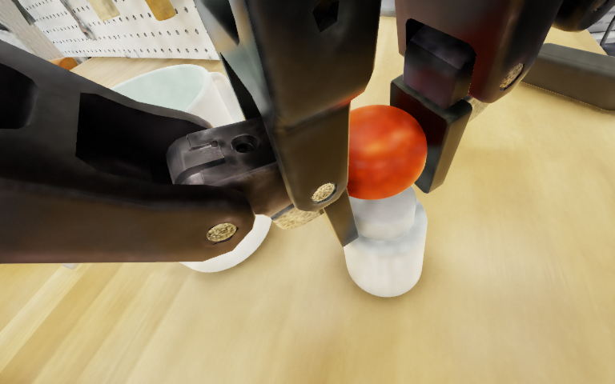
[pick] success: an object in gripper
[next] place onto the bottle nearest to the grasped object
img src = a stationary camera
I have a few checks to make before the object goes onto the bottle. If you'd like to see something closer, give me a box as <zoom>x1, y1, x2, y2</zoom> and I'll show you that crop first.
<zoom>260, 90, 460, 290</zoom>
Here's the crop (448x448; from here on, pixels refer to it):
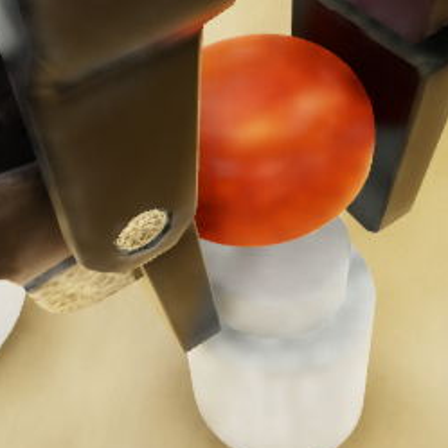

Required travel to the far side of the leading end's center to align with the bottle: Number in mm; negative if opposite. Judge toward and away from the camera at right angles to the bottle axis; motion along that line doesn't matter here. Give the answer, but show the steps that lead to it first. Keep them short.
Leading end at (250, 151), bottle at (270, 239)
Gap along the axis ≈ 13.6 mm
Pushed straight on, it lands at (254, 216)
Its miss has a component of 24.1 px to the far side
Scale that way ≈ 5.16 px/mm
Offset = 24.1 / 5.16 = 4.7 mm
Answer: -4.7

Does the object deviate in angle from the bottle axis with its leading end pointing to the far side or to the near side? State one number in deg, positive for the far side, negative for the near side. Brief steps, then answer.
Leading end at (250, 151)
10 mm back along its center line: (246, 101)
If it were straight, that would be at (246, 92)
The difference has a component of 8.7 px to the near side
At about 5.2 px/mm, that's 8.7 / 5.2 = 1.7 mm
Its top leans asin(1.7 / 10) = 10° that way, so its leading end points to the far side
Answer: 10

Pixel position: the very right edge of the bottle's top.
(352, 236)

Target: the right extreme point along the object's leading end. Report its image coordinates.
(370, 142)

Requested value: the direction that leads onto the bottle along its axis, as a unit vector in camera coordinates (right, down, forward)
[0.24, 0.63, 0.74]

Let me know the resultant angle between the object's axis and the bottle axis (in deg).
10°
